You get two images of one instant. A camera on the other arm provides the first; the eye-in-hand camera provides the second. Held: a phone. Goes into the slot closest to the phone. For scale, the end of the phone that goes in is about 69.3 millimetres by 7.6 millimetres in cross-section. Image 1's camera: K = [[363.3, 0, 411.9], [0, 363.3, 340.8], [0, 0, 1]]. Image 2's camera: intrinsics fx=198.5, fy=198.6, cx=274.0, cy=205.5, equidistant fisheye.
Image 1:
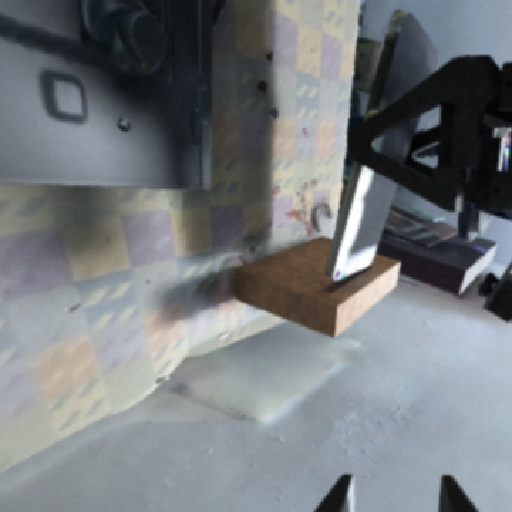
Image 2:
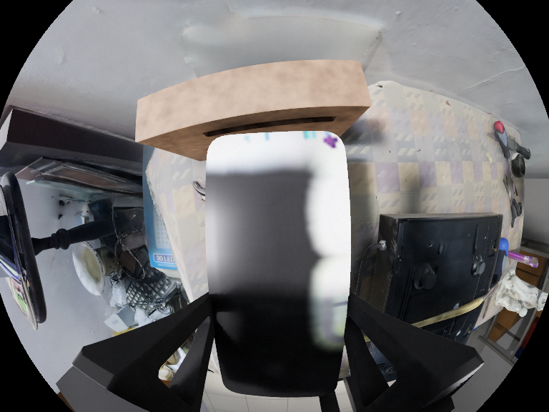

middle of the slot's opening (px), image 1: [349, 277]
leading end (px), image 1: [349, 271]
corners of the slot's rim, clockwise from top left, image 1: [321, 289], [363, 264], [372, 267], [331, 293]
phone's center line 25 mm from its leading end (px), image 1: [357, 242]
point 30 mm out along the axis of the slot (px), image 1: [353, 241]
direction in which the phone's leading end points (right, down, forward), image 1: [-0.35, 0.81, 0.48]
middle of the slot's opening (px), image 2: [268, 124]
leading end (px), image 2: [274, 134]
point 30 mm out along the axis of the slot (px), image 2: [274, 181]
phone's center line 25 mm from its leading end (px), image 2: [276, 181]
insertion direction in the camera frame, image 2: [-0.11, -0.99, -0.07]
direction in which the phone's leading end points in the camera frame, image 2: [-0.02, -1.00, 0.06]
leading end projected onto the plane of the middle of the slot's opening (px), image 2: [273, 123]
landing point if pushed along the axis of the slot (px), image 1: [348, 278]
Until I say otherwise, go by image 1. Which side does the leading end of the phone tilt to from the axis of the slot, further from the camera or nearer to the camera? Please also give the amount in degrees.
0.7° nearer
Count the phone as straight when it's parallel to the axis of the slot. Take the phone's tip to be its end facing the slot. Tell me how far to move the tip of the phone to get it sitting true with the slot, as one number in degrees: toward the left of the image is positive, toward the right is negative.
-9.0°
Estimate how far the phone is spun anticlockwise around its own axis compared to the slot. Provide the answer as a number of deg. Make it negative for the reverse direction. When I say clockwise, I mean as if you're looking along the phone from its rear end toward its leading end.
-0.3
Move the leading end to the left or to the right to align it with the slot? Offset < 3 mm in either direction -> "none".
none
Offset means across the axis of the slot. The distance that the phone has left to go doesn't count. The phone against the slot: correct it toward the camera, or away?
away
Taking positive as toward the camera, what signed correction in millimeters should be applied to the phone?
-3 mm
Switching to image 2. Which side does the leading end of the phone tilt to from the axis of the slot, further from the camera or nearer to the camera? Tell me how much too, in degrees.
7.7° further
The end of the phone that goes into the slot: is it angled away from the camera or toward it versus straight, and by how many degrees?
Away from the camera, 7.7°
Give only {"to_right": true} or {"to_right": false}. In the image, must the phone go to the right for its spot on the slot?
{"to_right": false}
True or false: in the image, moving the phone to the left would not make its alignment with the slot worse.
True
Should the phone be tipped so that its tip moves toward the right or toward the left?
Its tip should move toward the left.
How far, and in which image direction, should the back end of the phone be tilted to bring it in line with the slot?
4.8° to the right
